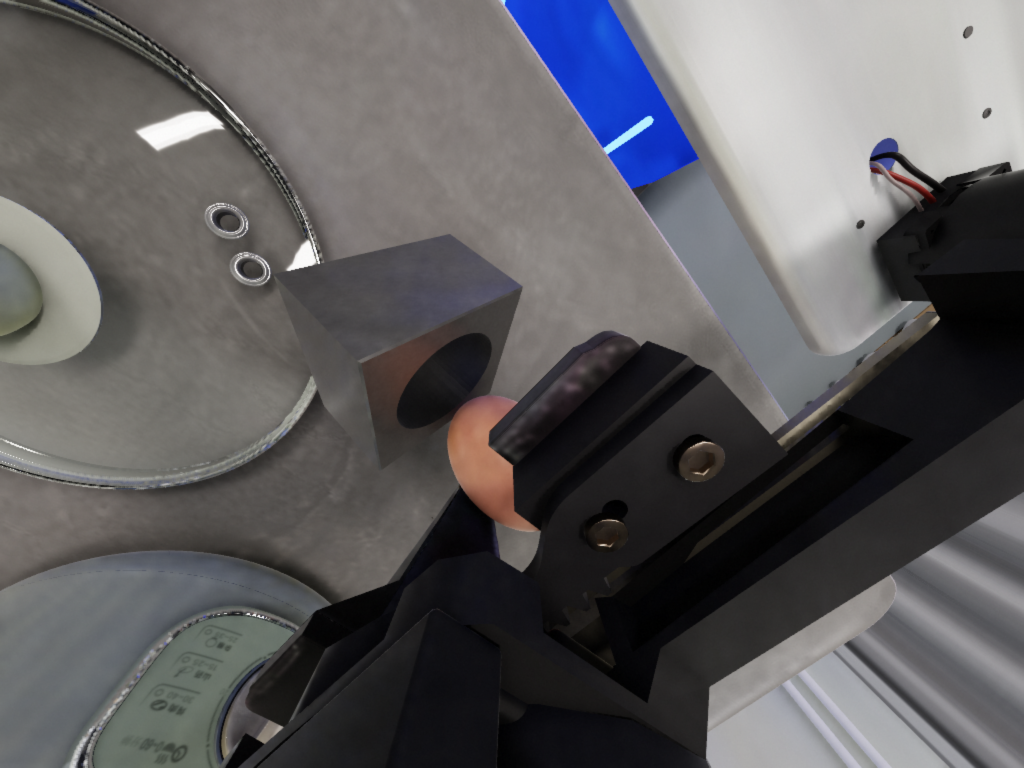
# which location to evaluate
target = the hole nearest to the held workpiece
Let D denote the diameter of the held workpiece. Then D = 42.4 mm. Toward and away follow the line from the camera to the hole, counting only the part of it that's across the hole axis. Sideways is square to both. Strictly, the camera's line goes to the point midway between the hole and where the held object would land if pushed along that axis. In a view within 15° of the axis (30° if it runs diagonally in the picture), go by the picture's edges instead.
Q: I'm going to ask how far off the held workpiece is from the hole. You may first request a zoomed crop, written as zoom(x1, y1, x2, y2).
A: zoom(320, 280, 540, 500)
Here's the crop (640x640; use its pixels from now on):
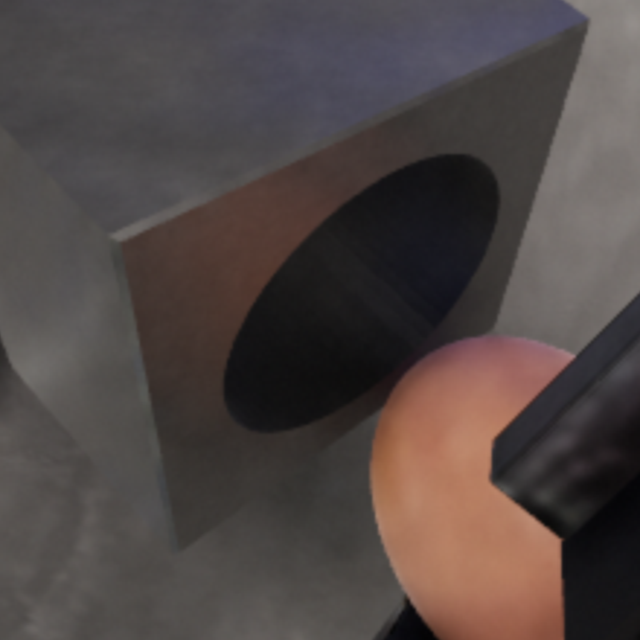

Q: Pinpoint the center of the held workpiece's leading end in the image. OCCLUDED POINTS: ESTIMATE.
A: [425, 368]

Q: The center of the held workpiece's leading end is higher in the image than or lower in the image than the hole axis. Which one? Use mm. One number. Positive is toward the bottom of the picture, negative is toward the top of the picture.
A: 2.2

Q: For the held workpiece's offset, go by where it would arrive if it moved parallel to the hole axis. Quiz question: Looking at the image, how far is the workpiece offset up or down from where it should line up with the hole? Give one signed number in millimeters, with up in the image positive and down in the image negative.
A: -2.2 mm

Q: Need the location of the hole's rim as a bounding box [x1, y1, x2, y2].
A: [223, 154, 499, 432]

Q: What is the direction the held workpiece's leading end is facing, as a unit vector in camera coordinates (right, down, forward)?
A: [-0.62, -0.69, 0.37]

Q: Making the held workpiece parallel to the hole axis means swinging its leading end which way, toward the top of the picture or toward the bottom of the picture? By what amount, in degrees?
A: 8 degrees down

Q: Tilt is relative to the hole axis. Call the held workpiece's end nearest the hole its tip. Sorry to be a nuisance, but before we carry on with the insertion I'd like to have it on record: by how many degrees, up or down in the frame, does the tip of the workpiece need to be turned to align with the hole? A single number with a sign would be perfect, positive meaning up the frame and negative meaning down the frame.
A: -8°

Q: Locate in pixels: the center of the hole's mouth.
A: [375, 299]

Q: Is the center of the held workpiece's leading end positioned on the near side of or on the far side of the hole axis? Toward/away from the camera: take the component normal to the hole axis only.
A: Far side

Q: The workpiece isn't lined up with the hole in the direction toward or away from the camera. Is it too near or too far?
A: Too far

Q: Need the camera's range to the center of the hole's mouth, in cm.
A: 11.3 cm

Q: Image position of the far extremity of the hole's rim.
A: [421, 344]

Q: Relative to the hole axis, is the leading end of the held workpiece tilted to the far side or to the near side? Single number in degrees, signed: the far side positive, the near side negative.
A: 4

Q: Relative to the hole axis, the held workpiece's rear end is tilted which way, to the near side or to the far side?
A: Near side

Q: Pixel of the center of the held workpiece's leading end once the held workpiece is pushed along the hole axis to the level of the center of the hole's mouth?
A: [421, 364]

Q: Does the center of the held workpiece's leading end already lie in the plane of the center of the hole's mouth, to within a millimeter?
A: Yes

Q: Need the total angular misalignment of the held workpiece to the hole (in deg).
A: 9
